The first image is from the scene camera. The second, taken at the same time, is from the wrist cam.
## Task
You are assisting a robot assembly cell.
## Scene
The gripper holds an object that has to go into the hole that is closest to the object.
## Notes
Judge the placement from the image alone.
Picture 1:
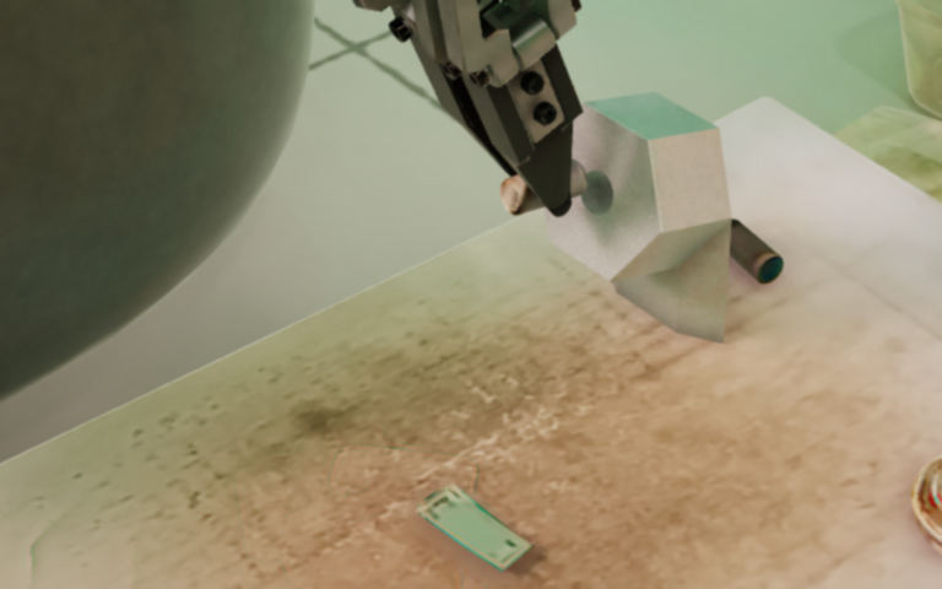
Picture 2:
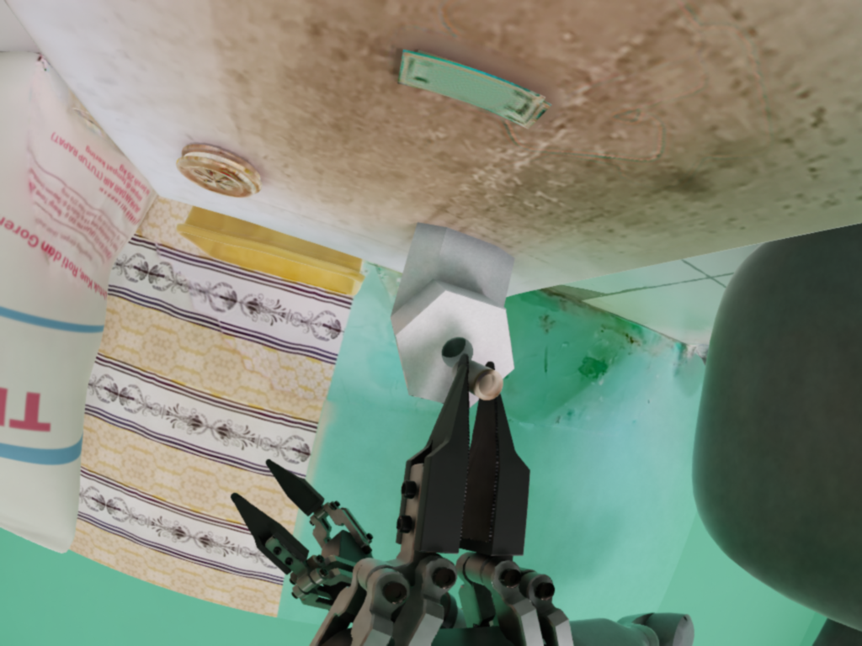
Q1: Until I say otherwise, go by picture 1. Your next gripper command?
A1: Swing the object's back end 6° up in the image and 10° toward the camera, pivoting on its leading end. Shift the object 4.9 mm down in the image. Then guide it straight in.
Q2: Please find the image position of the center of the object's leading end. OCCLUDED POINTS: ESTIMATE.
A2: (576, 176)
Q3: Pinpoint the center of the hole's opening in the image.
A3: (596, 192)
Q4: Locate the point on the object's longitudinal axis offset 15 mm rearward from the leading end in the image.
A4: (528, 191)
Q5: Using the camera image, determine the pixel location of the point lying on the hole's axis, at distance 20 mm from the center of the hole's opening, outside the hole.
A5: (541, 203)
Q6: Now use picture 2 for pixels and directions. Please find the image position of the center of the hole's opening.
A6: (457, 352)
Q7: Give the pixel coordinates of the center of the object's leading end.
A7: (464, 371)
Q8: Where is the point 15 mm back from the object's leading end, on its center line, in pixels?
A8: (481, 381)
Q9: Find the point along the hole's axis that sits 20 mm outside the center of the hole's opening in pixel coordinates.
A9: (471, 372)
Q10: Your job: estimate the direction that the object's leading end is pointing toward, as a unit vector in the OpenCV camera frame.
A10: [-0.29, -0.09, 0.95]
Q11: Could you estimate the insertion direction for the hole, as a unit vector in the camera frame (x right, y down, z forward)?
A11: [-0.15, -0.23, 0.96]
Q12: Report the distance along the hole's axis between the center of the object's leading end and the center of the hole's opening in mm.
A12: 6.4 mm
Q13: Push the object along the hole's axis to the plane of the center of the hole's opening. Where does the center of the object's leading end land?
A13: (460, 365)
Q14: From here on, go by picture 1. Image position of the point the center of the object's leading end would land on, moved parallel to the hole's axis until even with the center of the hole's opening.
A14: (593, 173)
